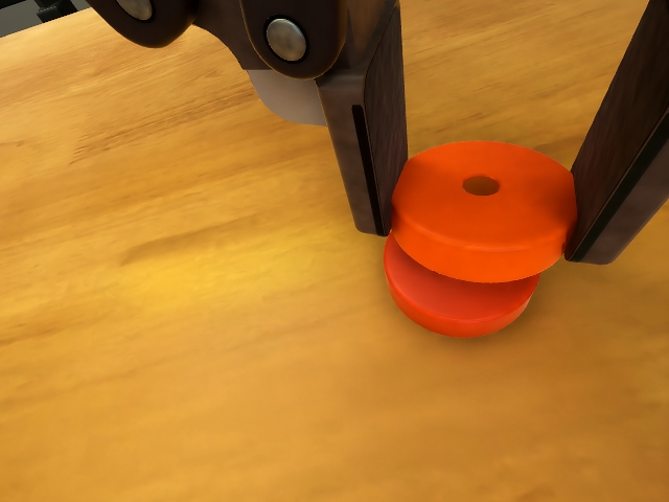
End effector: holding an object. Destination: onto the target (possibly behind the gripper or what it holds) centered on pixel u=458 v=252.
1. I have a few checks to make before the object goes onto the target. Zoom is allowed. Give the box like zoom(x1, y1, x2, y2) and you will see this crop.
zoom(290, 10, 660, 380)
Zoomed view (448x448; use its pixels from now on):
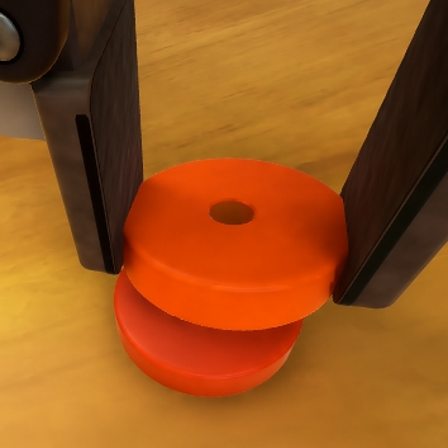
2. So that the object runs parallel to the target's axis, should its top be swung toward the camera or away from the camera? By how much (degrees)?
toward, 11 degrees
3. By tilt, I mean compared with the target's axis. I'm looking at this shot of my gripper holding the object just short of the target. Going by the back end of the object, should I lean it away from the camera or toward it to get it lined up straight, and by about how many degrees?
Toward the camera, 11°
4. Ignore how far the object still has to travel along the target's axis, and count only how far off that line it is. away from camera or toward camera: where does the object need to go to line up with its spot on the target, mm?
toward camera, 1.8 mm
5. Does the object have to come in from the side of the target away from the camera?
Yes
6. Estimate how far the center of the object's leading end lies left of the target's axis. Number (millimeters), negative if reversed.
-2.4
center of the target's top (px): (204, 293)
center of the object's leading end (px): (223, 255)
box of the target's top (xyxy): [113, 225, 305, 378]
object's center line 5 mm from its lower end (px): (227, 233)
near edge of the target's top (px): (190, 377)
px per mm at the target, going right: 5.3
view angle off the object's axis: 50 degrees
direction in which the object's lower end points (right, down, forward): [0.13, 0.70, 0.70]
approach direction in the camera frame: [0.20, 0.56, 0.80]
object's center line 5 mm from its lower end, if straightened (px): (226, 237)
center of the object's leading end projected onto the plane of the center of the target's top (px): (217, 288)
